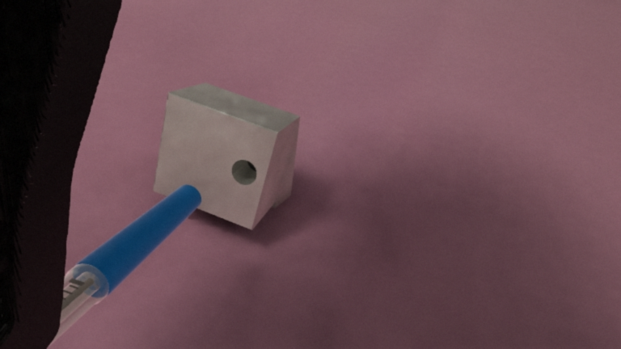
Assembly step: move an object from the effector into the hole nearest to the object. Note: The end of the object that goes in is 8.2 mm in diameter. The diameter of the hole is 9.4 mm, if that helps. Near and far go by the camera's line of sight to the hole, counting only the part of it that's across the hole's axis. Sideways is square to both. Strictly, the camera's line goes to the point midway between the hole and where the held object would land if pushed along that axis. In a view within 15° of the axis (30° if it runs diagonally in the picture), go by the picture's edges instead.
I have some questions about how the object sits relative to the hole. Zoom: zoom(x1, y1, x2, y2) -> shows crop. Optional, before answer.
zoom(140, 70, 330, 260)
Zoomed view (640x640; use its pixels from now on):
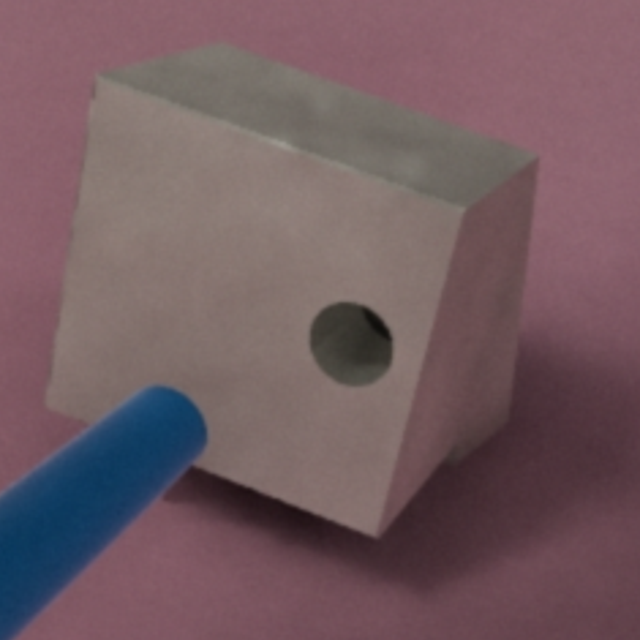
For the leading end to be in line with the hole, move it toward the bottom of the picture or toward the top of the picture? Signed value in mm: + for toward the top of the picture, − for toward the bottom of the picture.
-4.7
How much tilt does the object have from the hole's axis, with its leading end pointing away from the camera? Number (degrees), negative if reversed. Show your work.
Leading end at (170, 422)
20 mm back along its center line: (36, 537)
If it were straight, that would be at (35, 522)
The difference has a component of 9.6 px further from the camera
At about 10.45 px/mm, that's 9.6 / 10.45 = 0.9 mm
Its back end leans asin(0.9 / 20) = 3° that way, so its leading end points nearer to the camera
Answer: -3
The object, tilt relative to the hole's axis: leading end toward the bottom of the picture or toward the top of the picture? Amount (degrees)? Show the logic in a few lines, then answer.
Leading end at (170, 422)
20 mm back along its center line: (36, 537)
If it were straight, that would be at (35, 522)
The difference has a component of 12.7 px toward the bottom of the picture
At about 13.6 px/mm, that's 12.7 / 13.6 = 0.9 mm
Its back end leans asin(0.9 / 20) = 3° that way, so its leading end points toward the top of the picture
Answer: 3° up
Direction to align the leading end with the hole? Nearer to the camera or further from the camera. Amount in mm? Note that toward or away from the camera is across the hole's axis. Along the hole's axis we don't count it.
3.1 mm nearer
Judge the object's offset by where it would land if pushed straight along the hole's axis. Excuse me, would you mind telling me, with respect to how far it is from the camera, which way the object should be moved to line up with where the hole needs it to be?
Nearer the camera
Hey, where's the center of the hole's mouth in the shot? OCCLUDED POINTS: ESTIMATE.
(351, 344)
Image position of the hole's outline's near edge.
(382, 320)
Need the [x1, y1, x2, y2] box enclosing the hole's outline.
[309, 302, 393, 386]
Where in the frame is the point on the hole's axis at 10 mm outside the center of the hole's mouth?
(312, 377)
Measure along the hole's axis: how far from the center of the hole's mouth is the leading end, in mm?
27.6 mm
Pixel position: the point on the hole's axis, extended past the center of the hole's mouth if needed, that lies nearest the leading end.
(229, 446)
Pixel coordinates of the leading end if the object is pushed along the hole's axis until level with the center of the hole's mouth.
(302, 325)
